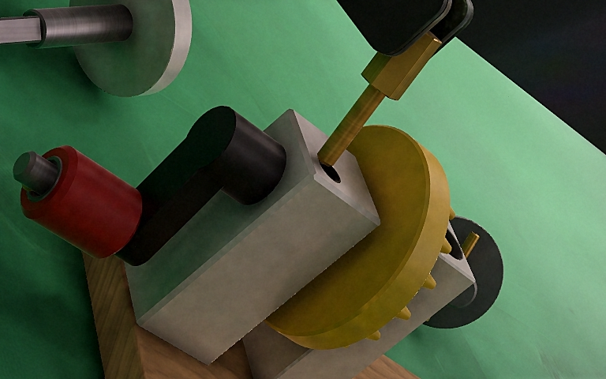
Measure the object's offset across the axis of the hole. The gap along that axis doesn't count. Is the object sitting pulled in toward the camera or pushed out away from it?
Pulled in toward the camera, 2 mm.

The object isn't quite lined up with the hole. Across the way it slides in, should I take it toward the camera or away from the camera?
away

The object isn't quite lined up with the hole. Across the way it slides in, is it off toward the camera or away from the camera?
toward

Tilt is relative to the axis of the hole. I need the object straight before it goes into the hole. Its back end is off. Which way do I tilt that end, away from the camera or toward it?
Toward the camera.

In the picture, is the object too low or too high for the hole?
It's too high in the picture.

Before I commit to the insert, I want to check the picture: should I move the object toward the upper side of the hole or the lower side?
Move it toward the lower side in the picture.

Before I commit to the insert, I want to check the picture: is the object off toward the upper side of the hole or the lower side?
It's off toward the upper side in the picture.

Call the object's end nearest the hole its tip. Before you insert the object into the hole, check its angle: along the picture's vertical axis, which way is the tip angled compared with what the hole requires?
Down
